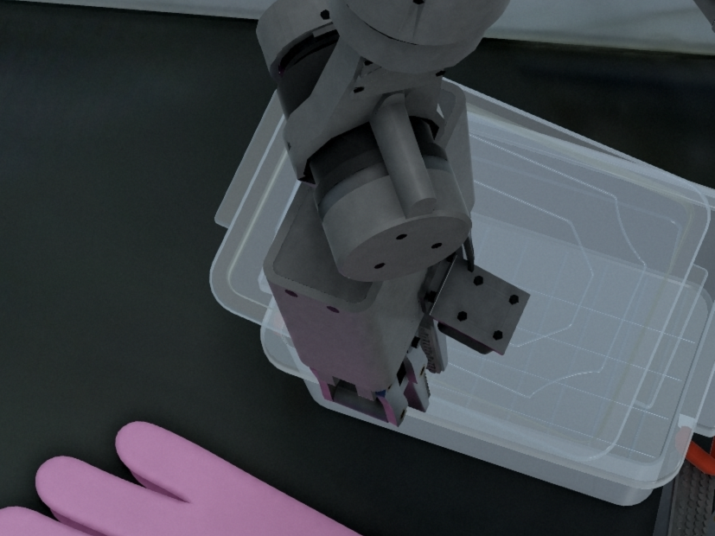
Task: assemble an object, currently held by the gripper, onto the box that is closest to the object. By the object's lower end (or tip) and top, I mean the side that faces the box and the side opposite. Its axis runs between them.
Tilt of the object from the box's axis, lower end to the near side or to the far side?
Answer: Far side
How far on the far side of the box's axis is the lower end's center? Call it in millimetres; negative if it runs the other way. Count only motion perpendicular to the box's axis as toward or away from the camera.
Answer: 10.3
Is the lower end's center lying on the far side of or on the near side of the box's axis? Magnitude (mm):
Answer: Far side, 10.3 mm
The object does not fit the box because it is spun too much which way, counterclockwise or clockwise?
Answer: clockwise
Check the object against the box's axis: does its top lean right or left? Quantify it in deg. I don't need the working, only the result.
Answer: Right, 5.7°
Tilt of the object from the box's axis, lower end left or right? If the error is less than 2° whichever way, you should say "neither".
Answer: Left
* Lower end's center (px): [460, 248]
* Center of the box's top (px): [509, 279]
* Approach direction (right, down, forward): [0.07, 0.36, 0.93]
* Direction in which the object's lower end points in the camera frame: [-0.03, 0.32, 0.95]
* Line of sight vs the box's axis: 20.2°
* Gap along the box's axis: 14.0 mm
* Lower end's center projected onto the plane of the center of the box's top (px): [461, 259]
